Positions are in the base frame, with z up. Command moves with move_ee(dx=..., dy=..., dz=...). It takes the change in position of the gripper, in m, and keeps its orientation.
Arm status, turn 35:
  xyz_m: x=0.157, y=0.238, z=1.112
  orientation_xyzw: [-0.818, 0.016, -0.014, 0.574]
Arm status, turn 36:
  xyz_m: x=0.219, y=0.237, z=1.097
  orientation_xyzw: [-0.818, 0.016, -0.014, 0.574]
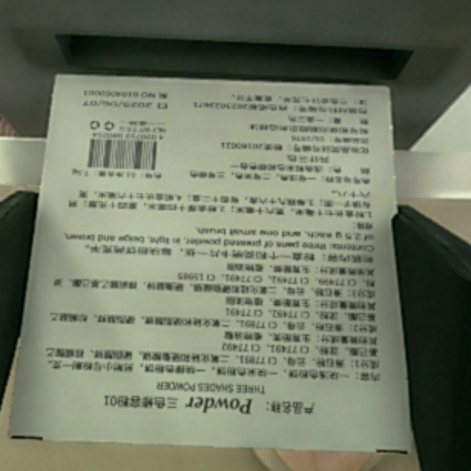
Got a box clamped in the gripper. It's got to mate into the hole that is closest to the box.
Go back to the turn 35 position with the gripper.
move_ee(dx=-0.062, dy=0.001, dz=0.015)
